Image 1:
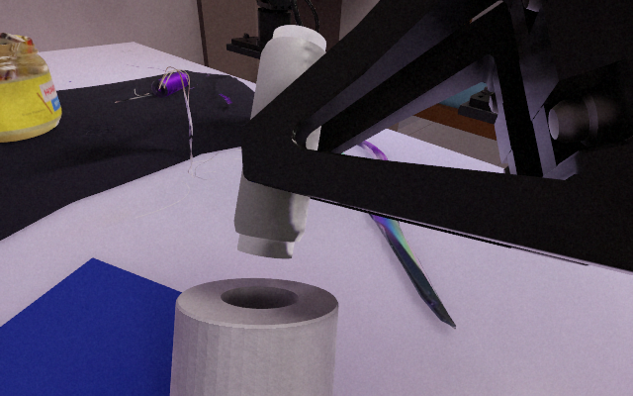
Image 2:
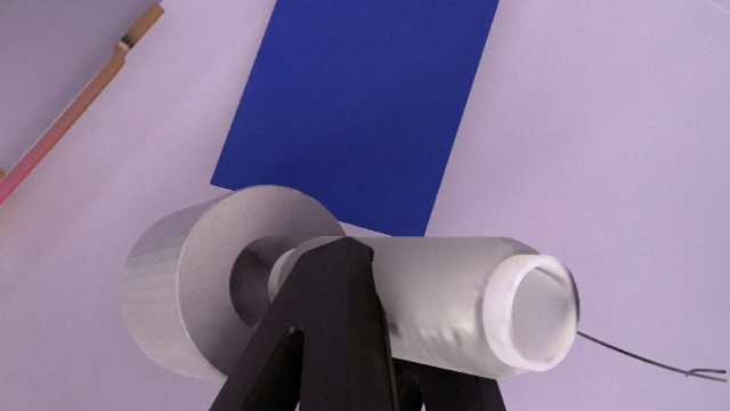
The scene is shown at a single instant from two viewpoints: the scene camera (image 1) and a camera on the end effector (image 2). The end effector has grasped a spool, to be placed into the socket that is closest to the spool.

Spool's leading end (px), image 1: x=264, y=253
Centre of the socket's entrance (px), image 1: x=260, y=296
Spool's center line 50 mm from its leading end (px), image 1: x=294, y=67
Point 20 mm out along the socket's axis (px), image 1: x=265, y=220
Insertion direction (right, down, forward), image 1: [-0.06, 1.00, 0.00]
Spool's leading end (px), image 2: x=301, y=285
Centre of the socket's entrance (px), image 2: x=275, y=285
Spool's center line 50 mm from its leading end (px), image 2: x=496, y=307
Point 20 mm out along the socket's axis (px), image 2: x=326, y=281
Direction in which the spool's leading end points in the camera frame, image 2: [-0.59, 0.03, 0.81]
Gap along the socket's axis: 11.3 mm
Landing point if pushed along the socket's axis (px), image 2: x=274, y=287
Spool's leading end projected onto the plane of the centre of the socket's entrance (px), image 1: x=261, y=296
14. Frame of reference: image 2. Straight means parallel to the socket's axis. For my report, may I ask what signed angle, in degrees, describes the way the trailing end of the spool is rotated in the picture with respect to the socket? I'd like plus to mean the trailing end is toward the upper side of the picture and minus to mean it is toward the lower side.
-5°
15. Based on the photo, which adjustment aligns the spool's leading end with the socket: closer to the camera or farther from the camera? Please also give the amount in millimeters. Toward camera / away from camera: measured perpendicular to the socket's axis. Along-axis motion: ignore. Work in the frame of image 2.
Farther, 0.4 mm
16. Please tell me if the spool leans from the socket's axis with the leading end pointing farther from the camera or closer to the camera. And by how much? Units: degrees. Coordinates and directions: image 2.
Closer, 2°
